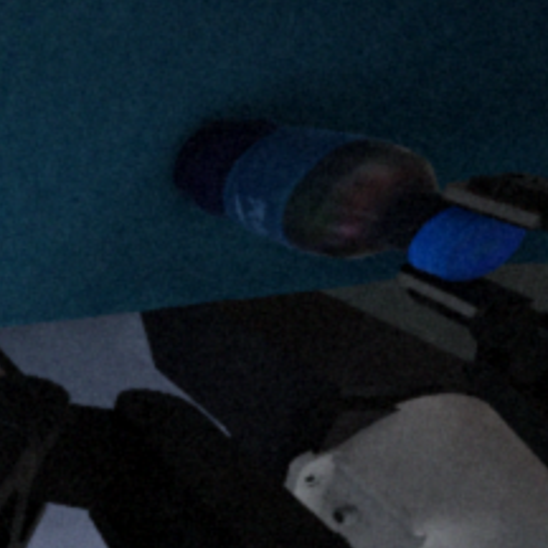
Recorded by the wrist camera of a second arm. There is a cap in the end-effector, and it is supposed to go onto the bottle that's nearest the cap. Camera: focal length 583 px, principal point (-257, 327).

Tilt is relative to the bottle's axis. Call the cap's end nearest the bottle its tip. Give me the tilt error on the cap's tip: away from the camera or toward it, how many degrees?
Toward the camera, 3°
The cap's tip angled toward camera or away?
toward
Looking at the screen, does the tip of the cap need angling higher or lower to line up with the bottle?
Lower
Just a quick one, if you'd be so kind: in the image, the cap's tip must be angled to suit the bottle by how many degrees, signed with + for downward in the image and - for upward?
+4°
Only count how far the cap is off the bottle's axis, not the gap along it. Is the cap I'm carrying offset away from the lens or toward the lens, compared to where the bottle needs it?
It's offset away from the lens.
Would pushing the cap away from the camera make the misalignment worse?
Yes
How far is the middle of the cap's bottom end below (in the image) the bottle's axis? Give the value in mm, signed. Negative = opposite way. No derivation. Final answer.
+1
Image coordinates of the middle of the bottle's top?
(440, 229)
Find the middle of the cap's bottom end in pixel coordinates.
(450, 235)
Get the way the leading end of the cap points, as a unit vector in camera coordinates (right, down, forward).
[-0.03, -0.54, 0.84]
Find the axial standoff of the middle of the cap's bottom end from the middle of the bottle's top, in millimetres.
3 mm
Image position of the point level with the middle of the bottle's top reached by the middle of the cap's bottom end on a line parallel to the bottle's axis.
(443, 233)
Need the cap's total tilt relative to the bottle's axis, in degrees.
5°
